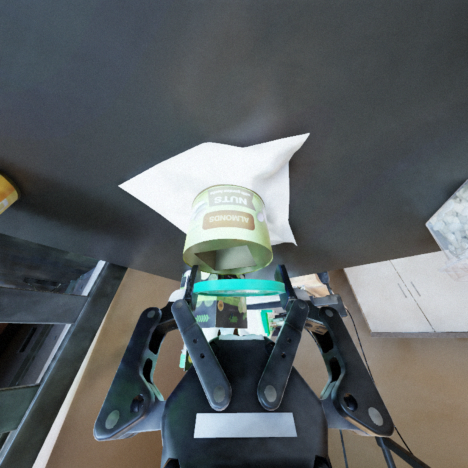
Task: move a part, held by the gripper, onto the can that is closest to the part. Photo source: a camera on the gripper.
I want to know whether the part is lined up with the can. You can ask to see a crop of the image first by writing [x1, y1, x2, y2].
[120, 170, 320, 370]
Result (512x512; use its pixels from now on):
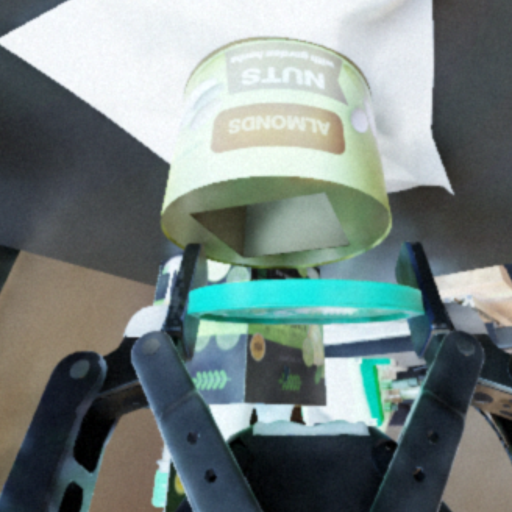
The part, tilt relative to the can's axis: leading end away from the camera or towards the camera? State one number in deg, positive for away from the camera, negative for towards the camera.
-7
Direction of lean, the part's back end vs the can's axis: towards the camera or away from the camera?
Away
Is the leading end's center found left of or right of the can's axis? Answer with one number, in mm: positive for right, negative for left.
9.7
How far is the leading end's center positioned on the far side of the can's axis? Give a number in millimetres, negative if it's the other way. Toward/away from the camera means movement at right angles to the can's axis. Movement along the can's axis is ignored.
19.3
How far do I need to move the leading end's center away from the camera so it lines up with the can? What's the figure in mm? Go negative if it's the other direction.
-19.3
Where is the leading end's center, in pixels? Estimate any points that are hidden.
(303, 297)
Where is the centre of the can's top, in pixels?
(277, 231)
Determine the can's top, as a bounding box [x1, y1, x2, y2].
[162, 173, 390, 266]
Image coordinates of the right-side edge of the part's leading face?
(416, 297)
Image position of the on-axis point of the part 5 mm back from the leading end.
(303, 311)
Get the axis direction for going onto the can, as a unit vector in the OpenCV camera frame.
[-0.01, -0.84, 0.55]
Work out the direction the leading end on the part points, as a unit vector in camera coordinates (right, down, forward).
[0.00, -0.90, 0.44]
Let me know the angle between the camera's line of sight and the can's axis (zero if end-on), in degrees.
67°
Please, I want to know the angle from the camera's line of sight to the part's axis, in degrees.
83°
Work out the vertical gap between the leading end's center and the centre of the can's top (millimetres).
19.2 mm
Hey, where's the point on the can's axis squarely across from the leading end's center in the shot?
(276, 283)
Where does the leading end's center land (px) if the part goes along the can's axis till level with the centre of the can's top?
(302, 249)
